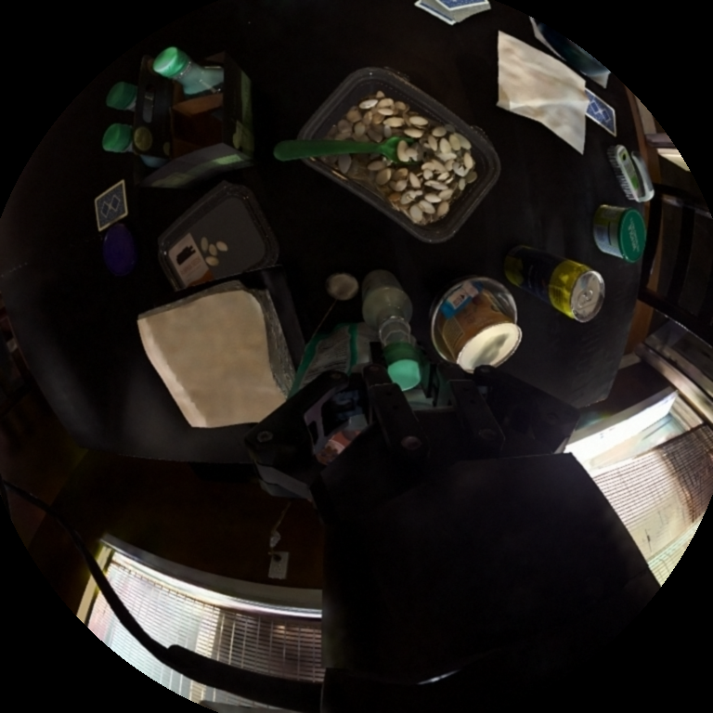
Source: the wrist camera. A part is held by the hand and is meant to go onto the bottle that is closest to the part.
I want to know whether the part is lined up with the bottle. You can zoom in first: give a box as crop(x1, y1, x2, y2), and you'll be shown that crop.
crop(350, 310, 450, 410)
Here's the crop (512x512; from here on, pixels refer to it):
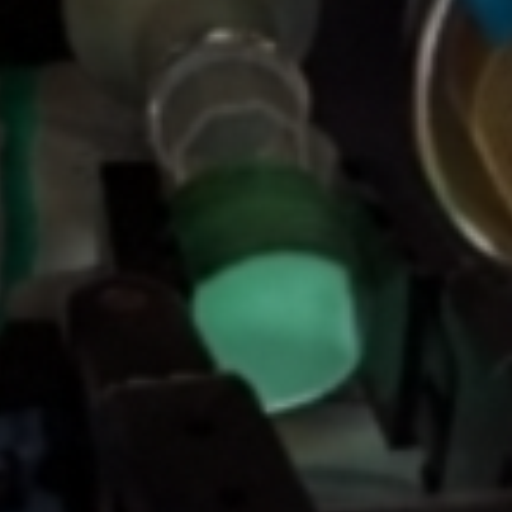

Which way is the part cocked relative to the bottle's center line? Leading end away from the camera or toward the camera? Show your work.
Leading end at (245, 241)
10 mm back along its center line: (259, 288)
If it were straight, that would be at (257, 283)
The difference has a component of 5.9 px away from the camera
At about 7.02 px/mm, that's 5.9 / 7.02 = 0.8 mm
Its back end leans asin(0.8 / 10) = 5° that way, so its leading end points toward the camera
=> Toward

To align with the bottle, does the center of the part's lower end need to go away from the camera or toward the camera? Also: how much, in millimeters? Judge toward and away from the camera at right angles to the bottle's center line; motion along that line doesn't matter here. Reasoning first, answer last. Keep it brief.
Leading end at (245, 241), bottle at (242, 164)
Gap along the axis ≈ 25.5 mm
Pushed straight on, it lands at (221, 152)
Its miss has a component of 17.9 px toward the camera
Scale that way ≈ 6.23 px/mm
Offset = 17.9 / 6.23 = 2.9 mm
=> Away, 2.9 mm
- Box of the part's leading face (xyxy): [147, 156, 341, 319]
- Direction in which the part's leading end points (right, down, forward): [-0.03, -0.56, 0.83]
